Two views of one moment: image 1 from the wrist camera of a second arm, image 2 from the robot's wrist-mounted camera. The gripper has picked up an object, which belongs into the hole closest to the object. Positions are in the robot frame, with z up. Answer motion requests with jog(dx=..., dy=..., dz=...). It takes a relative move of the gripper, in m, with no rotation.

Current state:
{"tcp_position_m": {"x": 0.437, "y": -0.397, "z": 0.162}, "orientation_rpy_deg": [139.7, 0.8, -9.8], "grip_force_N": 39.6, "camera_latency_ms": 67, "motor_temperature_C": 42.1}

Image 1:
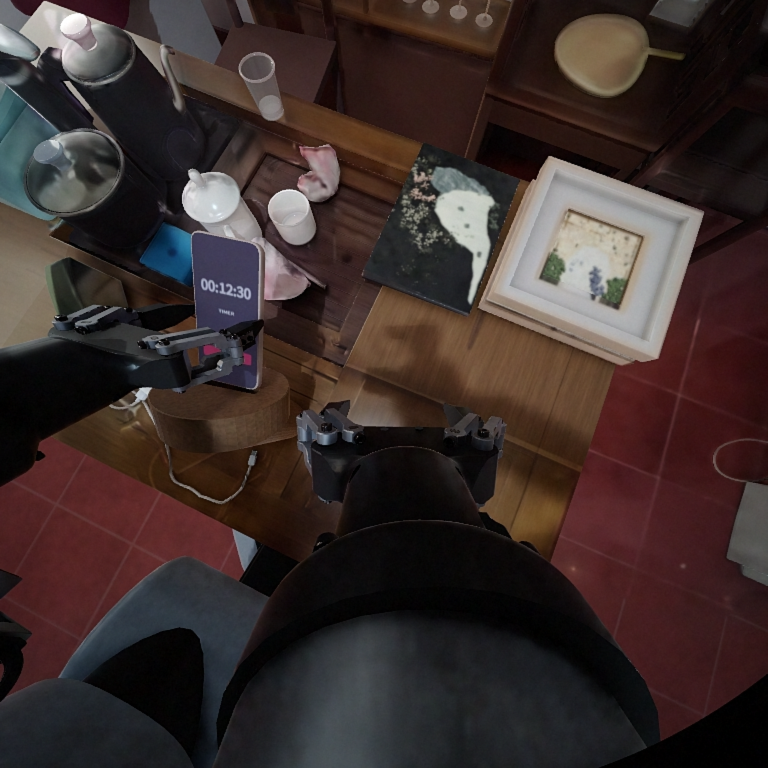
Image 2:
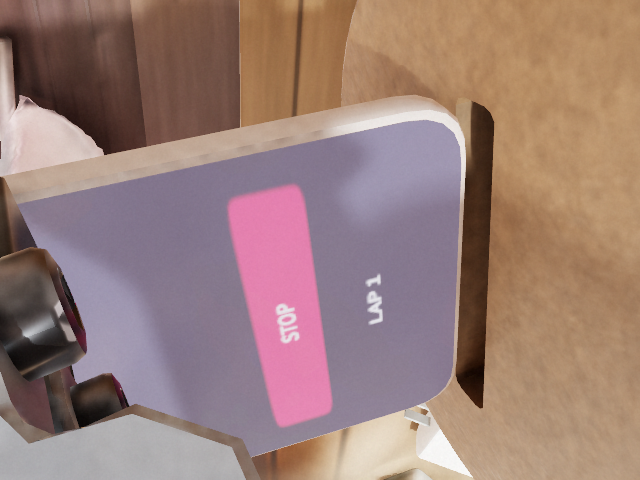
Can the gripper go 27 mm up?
jog(dx=0.000, dy=0.000, dz=0.027)
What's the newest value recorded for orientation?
[139.7, 0.8, -9.8]
